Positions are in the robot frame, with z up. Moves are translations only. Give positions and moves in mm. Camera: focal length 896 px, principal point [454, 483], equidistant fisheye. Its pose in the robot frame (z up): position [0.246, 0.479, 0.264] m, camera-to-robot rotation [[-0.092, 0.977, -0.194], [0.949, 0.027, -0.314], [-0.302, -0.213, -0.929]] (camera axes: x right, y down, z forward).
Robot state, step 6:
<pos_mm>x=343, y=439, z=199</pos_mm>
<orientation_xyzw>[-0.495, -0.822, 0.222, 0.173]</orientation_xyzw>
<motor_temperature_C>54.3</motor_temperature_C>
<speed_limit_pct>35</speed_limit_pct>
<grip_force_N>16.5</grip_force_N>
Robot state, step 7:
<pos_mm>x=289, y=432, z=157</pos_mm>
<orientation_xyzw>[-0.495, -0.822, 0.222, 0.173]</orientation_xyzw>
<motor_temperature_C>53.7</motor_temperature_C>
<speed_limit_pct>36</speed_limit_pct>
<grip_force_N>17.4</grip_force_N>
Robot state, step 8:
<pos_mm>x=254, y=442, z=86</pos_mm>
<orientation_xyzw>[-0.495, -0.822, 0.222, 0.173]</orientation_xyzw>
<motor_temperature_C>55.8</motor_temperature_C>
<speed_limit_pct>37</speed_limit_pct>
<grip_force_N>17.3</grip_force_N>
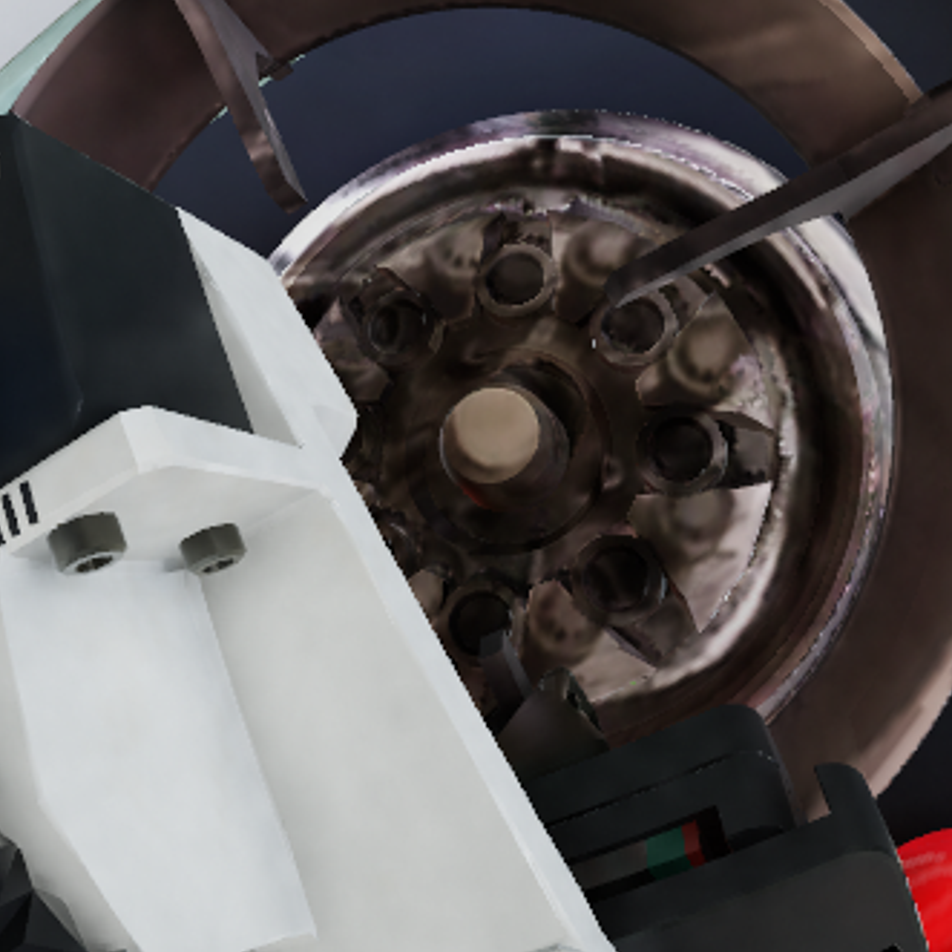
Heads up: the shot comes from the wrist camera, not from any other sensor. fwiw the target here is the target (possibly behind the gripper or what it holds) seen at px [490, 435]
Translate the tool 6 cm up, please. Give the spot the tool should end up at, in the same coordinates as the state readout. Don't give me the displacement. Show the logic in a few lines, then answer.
Now at x=254, y=442, z=86
Move by x=0, y=0, z=60
x: 254 + 0 = 254
y: 442 + 0 = 442
z: 86 + 60 = 146
Answer: x=254, y=442, z=146

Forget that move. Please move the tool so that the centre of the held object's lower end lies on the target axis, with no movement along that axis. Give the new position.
x=250, y=444, z=86
